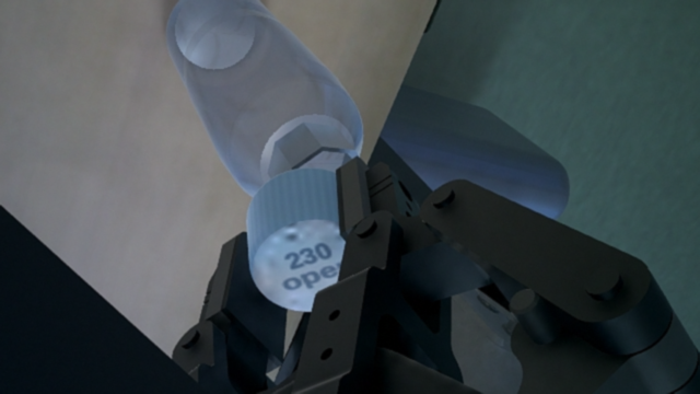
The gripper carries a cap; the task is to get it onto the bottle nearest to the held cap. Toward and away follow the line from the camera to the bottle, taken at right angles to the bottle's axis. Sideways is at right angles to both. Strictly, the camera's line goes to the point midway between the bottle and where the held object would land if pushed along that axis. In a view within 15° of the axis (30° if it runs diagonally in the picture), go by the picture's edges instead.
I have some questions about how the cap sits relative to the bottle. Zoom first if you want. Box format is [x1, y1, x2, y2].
[160, 60, 440, 340]
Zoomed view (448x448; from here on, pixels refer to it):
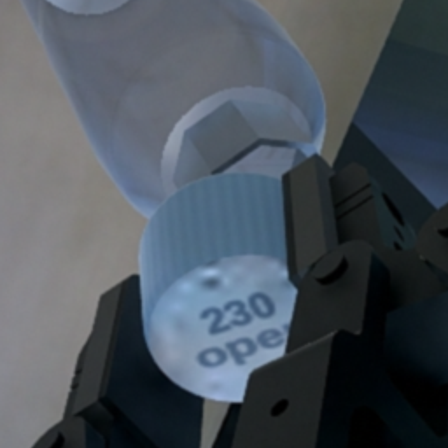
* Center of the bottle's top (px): (269, 203)
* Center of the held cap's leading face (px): (235, 249)
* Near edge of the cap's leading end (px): (188, 180)
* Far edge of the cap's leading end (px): (278, 312)
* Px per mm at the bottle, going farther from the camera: 4.3
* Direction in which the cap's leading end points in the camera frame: [-0.12, -0.58, 0.81]
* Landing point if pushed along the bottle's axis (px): (209, 207)

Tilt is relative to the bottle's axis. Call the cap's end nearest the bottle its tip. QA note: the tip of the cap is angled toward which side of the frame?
Right

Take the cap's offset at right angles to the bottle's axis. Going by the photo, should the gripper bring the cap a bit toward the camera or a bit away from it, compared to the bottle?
A bit away from the camera, 7 mm.
